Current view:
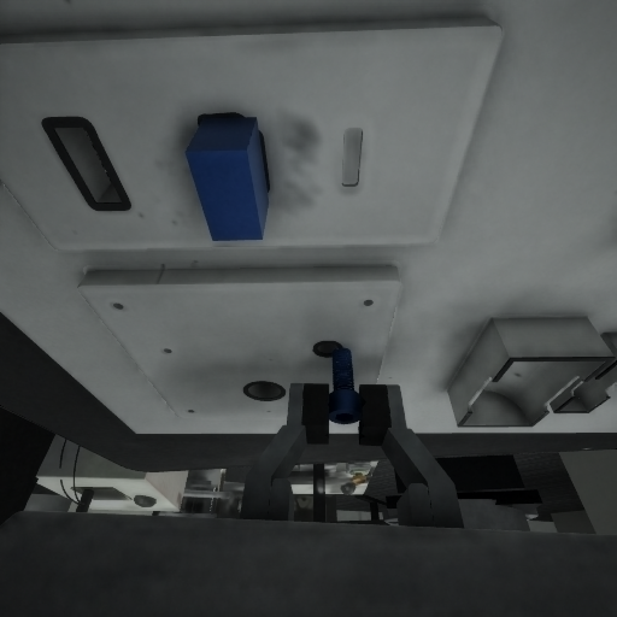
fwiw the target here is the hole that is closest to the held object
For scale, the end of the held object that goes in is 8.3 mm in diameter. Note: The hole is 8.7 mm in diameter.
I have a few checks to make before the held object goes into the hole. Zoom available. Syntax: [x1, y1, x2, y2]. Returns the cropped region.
[260, 330, 390, 460]
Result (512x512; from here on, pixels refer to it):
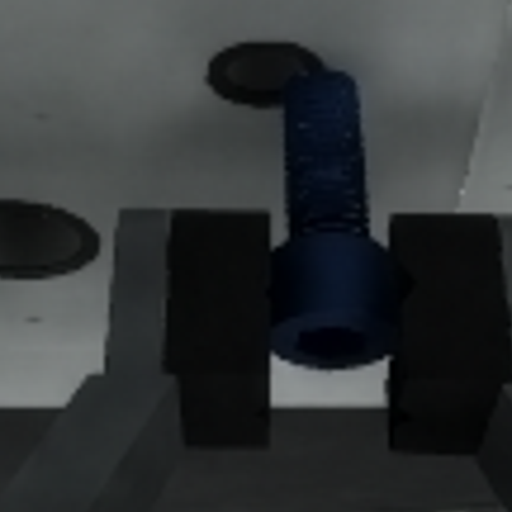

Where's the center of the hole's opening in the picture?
[266, 75]

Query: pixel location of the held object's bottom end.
[319, 86]

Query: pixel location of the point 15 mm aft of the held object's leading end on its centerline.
[325, 211]

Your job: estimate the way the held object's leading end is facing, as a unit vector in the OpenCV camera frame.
[0.02, -0.74, 0.67]

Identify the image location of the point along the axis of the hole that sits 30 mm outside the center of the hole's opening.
[275, 346]

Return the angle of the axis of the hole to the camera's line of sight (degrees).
56

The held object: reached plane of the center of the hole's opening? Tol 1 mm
Yes

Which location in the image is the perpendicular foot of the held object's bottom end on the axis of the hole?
[266, 80]

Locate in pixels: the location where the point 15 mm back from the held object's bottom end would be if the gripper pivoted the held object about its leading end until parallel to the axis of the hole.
[327, 213]

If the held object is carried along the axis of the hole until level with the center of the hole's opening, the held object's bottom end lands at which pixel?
[319, 81]

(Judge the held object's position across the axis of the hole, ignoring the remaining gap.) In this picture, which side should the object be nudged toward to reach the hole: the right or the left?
It should be nudged toward the left.

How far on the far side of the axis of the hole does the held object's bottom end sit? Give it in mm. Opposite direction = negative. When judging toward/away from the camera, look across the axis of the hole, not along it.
1.6

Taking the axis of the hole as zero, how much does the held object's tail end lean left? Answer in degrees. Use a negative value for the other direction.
1

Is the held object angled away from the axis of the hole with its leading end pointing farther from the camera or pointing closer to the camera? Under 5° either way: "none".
none
